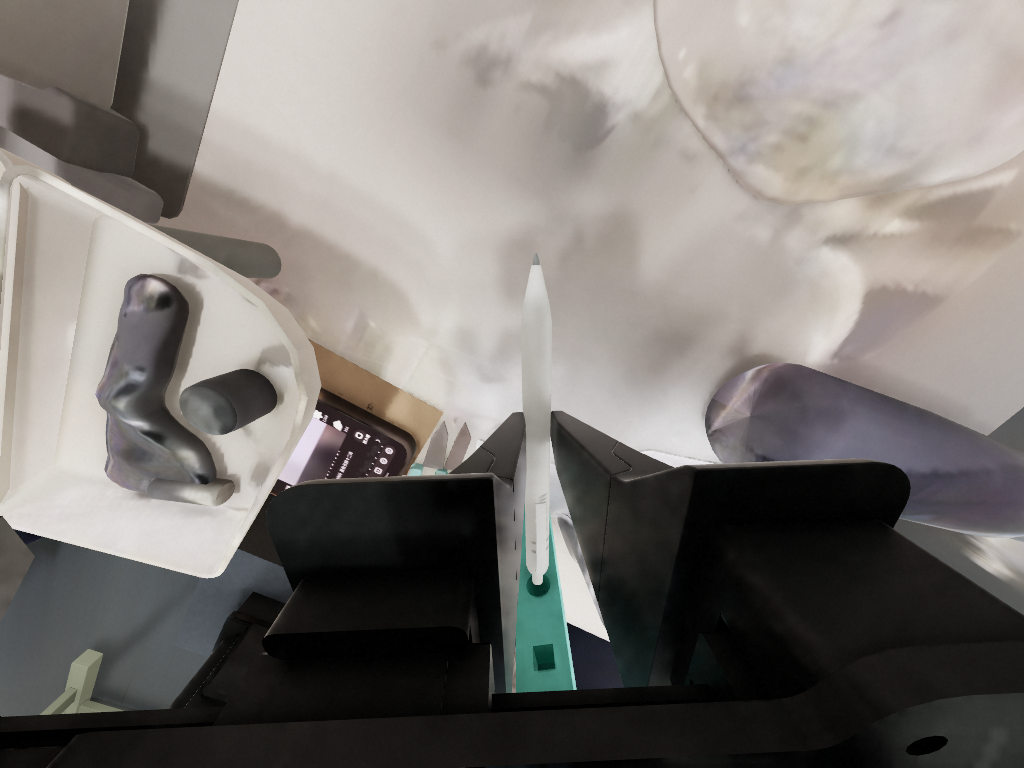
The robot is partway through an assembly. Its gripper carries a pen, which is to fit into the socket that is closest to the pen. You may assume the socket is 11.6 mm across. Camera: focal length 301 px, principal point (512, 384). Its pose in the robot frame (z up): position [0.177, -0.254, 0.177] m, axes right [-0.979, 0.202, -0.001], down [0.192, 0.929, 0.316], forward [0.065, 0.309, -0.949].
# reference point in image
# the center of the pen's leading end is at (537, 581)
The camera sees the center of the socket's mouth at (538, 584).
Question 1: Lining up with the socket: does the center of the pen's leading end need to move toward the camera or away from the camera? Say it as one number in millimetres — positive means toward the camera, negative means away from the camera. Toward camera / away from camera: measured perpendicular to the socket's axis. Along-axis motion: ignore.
-2

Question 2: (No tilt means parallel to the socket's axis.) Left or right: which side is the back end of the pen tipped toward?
Right

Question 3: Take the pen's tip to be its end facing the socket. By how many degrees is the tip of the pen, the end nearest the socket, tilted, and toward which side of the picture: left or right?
10° to the left

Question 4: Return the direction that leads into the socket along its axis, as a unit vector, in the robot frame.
[0.00, 1.00, 0.00]

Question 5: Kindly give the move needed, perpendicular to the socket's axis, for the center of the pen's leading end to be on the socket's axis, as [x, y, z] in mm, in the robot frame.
[0.3, 0.0, -1.9]

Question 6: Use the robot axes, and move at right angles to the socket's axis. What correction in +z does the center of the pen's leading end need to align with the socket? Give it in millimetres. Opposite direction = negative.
-2

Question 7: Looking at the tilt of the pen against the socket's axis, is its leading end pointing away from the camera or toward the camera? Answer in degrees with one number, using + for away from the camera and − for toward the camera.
3

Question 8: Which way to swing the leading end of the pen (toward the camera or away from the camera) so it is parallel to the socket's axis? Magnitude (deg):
toward, 3°

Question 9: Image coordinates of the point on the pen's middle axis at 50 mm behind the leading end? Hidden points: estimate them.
(536, 493)

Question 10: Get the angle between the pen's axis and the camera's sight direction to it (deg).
37°

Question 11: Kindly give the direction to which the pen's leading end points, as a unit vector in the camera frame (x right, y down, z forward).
[0.03, 0.94, 0.34]

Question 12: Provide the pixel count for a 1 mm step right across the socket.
2.1

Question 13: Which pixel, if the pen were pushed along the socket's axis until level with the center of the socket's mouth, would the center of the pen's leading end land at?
(539, 588)
